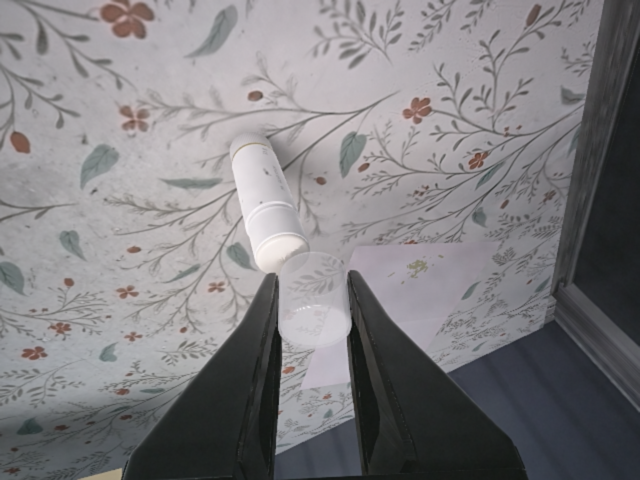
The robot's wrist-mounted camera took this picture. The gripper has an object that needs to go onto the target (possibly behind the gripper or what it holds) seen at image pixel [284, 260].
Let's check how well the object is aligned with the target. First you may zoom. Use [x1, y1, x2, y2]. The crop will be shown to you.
[230, 200, 400, 370]
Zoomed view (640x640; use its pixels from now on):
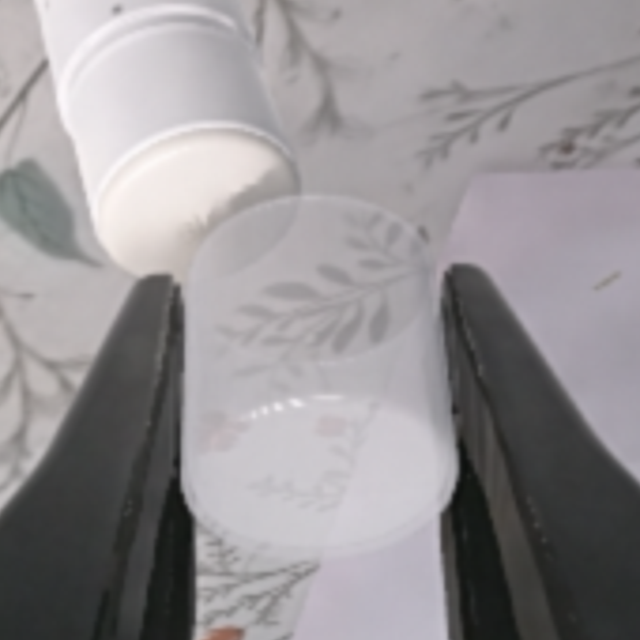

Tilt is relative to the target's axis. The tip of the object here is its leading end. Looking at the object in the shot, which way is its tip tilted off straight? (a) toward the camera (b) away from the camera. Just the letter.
b

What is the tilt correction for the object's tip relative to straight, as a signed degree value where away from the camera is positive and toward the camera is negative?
-5°

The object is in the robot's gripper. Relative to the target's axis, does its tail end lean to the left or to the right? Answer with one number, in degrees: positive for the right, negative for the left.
-13
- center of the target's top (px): [206, 228]
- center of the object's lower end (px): [312, 284]
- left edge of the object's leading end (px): [191, 304]
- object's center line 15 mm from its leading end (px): [316, 398]
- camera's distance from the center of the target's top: 14.7 cm
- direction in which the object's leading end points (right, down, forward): [-0.04, -0.65, 0.76]
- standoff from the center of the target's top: 11.1 mm
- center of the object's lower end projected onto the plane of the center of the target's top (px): [284, 210]
